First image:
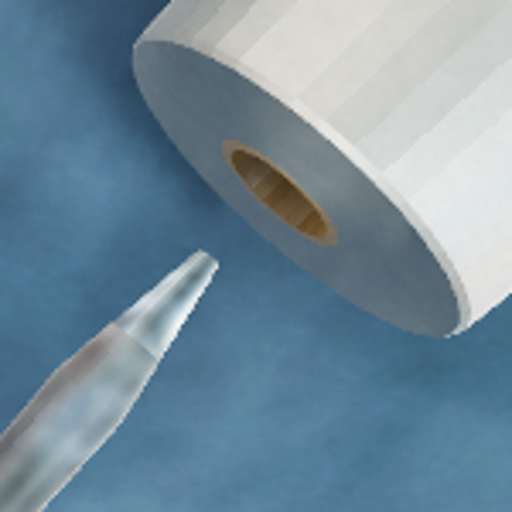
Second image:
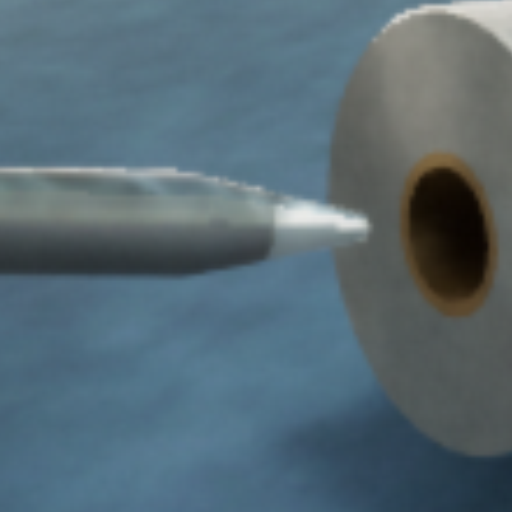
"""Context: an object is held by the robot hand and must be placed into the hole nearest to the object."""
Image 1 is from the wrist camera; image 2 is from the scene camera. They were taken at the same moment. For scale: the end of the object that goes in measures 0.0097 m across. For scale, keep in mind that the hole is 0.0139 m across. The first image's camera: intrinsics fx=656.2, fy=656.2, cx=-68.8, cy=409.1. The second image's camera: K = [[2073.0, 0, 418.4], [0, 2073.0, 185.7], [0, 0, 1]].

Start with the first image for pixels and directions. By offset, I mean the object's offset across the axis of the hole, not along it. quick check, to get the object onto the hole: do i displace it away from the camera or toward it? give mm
away from the camera, 2.1 mm

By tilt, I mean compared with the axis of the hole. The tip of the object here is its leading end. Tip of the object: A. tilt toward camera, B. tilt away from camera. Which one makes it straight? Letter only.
A

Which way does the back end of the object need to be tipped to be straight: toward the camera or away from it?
The back end needs to be tipped away from the camera.

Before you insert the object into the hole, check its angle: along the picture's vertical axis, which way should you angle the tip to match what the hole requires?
Down

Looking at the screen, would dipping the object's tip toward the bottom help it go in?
Yes

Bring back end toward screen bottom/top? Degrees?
Toward screen top, 5.7°
